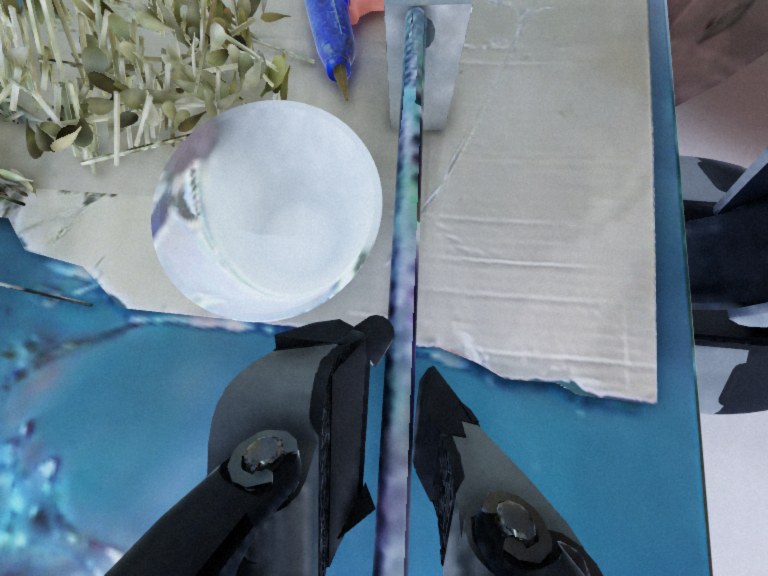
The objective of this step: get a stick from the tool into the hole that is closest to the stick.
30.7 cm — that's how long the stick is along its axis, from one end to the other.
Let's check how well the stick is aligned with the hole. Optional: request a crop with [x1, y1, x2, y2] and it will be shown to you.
[350, 0, 450, 100]
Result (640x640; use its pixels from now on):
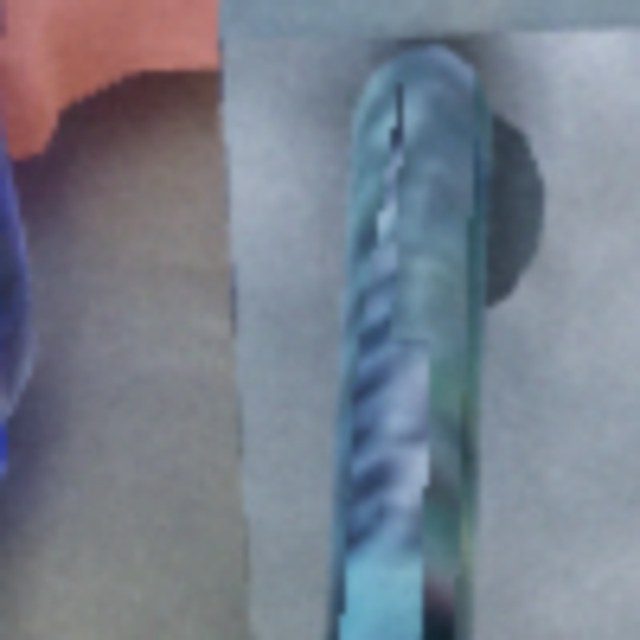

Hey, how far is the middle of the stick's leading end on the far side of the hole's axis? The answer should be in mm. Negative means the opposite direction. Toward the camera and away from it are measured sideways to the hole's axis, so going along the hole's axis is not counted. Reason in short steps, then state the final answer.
Leading end at [420, 136], hole at [447, 220]
Gap along the axis ≈ 3.0 mm
Pushed straight in, it lands at [422, 102]
Its miss has a component of 119.3 px closer to the camera
Scale that way ≈ 15.72 px/mm
Offset = 119.3 / 15.72 = 7.6 mm
Final answer: -7.6

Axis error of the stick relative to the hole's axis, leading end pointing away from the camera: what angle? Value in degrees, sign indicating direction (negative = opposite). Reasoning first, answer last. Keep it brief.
Leading end at [420, 136]
30 mm back along its center line: [405, 471]
If it were straight, that would be at [400, 489]
The difference has a component of 17.9 px closer to the camera
At about 14.15 px/mm, that's 17.9 / 14.15 = 1.3 mm
Its back end leans asin(1.3 / 30) = 2° that way, so its leading end points farther from the camera
Final answer: 2

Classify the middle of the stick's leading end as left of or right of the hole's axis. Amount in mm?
2.4 mm left
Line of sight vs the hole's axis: 36°
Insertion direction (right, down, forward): [0.07, -0.99, 0.14]
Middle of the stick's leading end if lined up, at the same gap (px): [445, 253]
